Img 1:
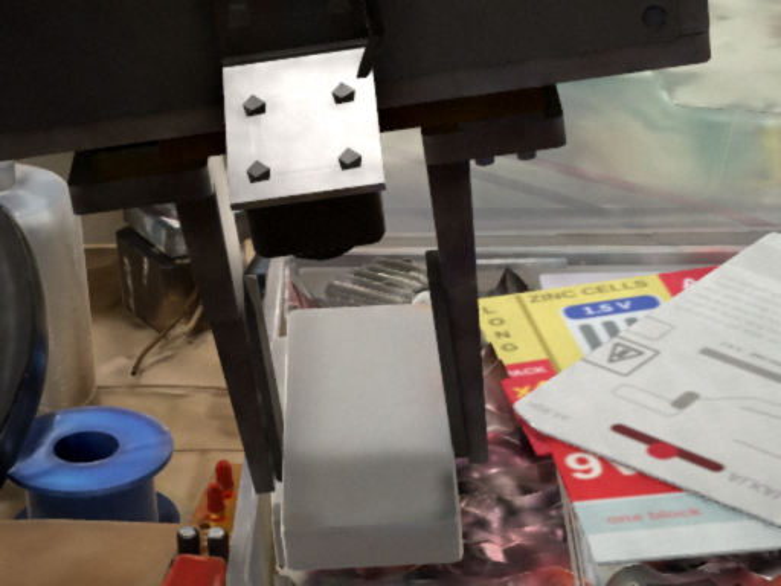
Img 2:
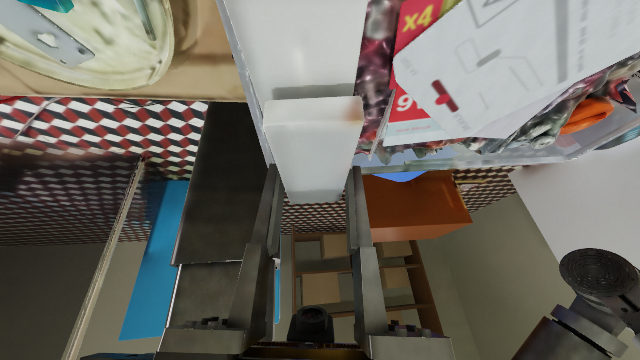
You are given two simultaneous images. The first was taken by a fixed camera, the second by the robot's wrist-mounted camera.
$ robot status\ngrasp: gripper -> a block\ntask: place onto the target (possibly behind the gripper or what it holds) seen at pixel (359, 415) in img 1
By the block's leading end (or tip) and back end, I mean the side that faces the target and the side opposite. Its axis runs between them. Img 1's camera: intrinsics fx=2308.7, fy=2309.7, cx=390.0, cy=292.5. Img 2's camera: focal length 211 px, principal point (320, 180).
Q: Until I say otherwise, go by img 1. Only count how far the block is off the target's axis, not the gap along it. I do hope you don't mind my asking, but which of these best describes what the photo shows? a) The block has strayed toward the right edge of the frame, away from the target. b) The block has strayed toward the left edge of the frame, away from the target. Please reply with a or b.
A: a
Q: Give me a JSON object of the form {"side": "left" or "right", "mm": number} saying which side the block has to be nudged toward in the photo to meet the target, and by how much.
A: {"side": "left", "mm": 2.3}
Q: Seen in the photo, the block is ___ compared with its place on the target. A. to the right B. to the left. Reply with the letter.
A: A
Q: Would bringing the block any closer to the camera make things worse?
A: Yes
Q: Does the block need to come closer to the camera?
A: No.
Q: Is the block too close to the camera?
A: Yes.
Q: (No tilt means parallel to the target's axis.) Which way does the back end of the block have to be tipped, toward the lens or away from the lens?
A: Away from the lens
